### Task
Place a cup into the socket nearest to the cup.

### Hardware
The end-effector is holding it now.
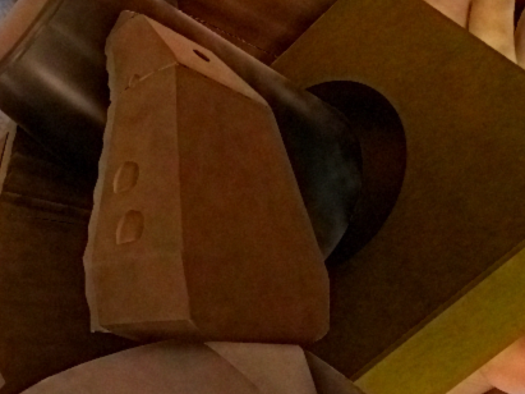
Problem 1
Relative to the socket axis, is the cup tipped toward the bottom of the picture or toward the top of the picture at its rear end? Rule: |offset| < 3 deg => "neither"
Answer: neither
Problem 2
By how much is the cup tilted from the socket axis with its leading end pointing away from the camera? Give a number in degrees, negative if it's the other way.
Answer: -5
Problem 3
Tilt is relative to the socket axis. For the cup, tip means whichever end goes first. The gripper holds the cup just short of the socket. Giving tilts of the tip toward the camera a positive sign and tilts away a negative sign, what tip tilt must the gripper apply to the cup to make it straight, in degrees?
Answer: -5°
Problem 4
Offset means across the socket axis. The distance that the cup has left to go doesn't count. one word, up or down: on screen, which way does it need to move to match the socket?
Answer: up
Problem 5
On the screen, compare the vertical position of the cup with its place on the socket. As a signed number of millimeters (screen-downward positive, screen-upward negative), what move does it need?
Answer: -14 mm
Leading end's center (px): (274, 193)
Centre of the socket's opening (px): (309, 169)
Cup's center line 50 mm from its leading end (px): (171, 121)
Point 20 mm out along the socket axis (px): (276, 144)
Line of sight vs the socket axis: 45 deg
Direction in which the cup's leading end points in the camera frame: [0.71, 0.56, 0.43]
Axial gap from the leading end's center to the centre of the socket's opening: 8 mm
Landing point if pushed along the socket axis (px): (288, 202)
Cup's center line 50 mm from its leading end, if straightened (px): (176, 126)
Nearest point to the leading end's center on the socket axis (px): (296, 159)
